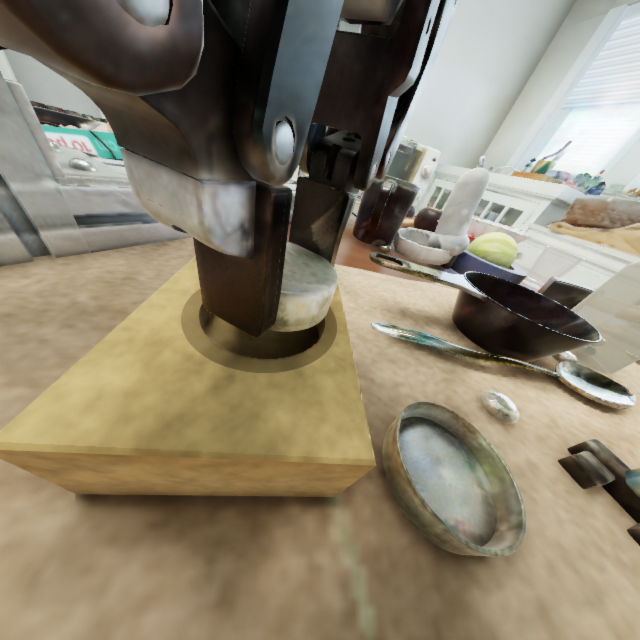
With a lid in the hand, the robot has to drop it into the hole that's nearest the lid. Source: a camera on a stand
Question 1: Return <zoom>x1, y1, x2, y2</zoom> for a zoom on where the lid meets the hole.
<zoom>140, 180, 410, 450</zoom>
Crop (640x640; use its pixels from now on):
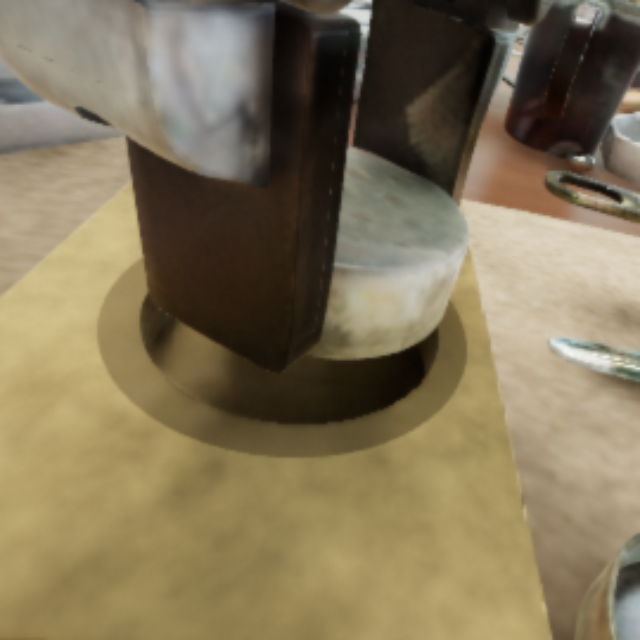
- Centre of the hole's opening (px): (302, 310)
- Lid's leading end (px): (328, 278)
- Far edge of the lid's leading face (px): (334, 221)
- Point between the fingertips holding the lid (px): (329, 273)
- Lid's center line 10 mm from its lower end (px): (337, 226)
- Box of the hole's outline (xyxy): [140, 236, 438, 423]
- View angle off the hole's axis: 51.7 degrees
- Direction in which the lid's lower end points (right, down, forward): [-0.26, 0.76, 0.60]
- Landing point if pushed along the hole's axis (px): (326, 293)
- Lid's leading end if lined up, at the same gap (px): (304, 295)
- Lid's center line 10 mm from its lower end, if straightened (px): (336, 226)
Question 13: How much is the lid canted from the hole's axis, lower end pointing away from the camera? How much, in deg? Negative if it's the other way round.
-0.4
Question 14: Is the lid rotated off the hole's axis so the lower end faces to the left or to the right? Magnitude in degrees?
1.1 degrees left
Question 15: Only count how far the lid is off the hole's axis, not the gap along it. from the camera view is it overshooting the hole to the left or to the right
to the right
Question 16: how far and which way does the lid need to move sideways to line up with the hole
4 mm left
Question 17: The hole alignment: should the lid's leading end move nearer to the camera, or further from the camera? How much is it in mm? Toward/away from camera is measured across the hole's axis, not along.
6 mm nearer
